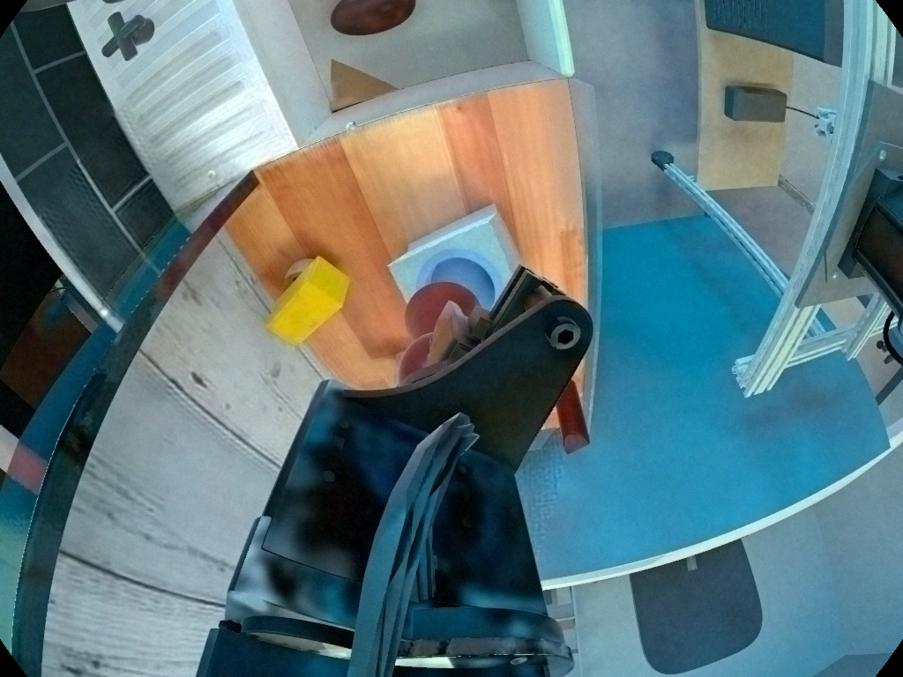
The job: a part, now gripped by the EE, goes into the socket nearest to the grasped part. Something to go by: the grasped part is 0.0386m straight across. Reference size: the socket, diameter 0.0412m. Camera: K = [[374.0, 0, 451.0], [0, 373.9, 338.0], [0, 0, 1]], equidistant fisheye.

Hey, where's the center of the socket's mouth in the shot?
x=459, y=292

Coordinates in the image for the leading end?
x=444, y=318

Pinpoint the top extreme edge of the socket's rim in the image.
x=459, y=257

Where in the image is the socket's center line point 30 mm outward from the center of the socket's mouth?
x=446, y=311

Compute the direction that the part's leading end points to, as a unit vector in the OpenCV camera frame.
[0.00, -0.40, 0.91]

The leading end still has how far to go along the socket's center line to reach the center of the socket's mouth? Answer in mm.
34.7 mm

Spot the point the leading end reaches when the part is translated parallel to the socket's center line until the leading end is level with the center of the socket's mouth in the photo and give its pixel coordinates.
x=459, y=295

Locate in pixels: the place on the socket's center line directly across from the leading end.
x=443, y=315

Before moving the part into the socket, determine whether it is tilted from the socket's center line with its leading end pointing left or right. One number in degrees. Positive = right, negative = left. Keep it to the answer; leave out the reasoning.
-14

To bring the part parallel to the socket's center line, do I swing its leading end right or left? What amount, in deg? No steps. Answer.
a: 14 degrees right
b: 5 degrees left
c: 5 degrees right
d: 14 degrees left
a
